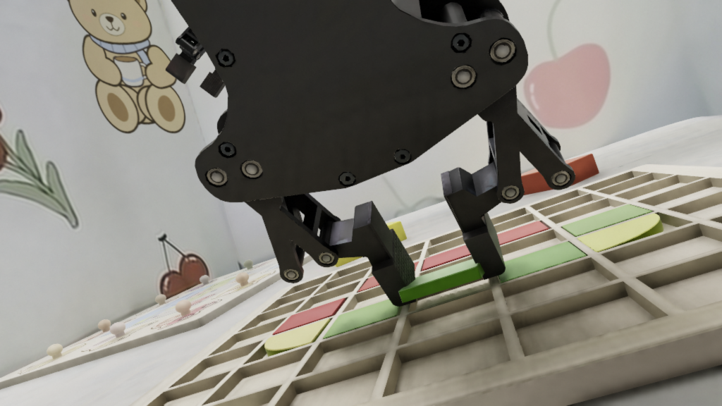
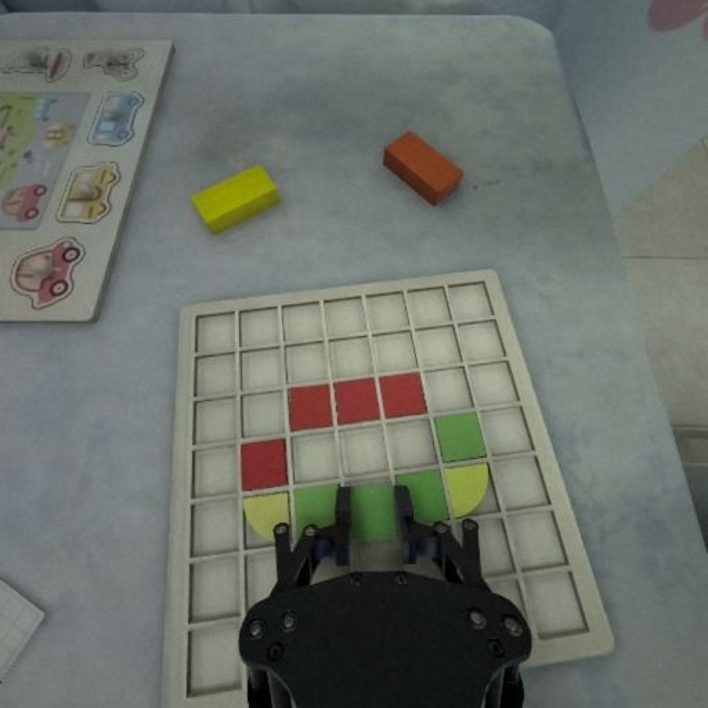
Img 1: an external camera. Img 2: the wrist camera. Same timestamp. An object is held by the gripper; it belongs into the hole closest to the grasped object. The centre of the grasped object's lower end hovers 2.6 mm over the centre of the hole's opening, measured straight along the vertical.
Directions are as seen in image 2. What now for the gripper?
Tilt the object's rear end 5 deg toward the bottom of the picture, pivoting on its leading end. Twist it 7 deg counterclockwise, as seen from its rear end. Shift the object 1 mm left and 3 mm toward the top of the picture. Then push it straight in.

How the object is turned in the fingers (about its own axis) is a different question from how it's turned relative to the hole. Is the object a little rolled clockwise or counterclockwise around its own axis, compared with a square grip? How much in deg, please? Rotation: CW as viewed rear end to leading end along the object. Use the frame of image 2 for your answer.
0 deg

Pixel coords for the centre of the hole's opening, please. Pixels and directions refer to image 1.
(449, 289)

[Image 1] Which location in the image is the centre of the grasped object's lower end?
(447, 283)

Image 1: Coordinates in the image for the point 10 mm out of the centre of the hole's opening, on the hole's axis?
(438, 260)

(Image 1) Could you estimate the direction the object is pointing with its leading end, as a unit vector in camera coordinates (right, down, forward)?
[0.34, 0.94, -0.07]

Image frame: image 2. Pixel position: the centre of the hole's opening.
(370, 504)

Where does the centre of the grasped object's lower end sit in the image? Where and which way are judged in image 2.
(372, 511)

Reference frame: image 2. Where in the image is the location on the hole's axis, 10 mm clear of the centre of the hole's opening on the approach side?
(371, 508)

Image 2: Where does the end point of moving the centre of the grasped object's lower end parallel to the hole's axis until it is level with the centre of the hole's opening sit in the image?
(372, 510)

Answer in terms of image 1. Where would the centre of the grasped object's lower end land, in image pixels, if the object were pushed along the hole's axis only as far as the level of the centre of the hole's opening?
(450, 290)

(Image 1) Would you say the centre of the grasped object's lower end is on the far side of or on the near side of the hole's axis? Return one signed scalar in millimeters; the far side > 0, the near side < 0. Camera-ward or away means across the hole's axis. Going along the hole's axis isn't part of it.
-3
